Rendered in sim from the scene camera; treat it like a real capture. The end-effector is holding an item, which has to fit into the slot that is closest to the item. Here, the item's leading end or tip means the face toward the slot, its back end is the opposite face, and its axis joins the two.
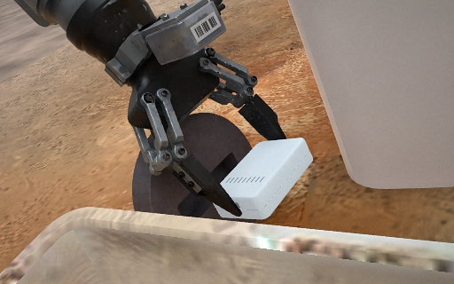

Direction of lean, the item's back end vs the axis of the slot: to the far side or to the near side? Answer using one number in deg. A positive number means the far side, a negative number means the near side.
0
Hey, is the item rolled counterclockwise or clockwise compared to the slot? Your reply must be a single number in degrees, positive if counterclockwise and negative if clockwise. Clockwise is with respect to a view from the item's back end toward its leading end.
1
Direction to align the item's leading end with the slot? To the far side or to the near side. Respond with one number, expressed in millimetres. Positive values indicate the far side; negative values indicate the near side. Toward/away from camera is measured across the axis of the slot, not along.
-10.3
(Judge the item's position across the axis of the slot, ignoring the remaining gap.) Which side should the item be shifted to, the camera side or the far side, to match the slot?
The camera side, 10.3 mm.
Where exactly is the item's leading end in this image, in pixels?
(239,177)
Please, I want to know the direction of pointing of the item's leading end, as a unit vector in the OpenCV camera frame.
[-0.71, 0.07, 0.70]
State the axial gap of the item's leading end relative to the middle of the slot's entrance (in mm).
23.9 mm
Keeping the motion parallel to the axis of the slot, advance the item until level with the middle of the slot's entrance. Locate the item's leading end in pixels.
(219,178)
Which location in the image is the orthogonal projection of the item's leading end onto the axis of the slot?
(231,187)
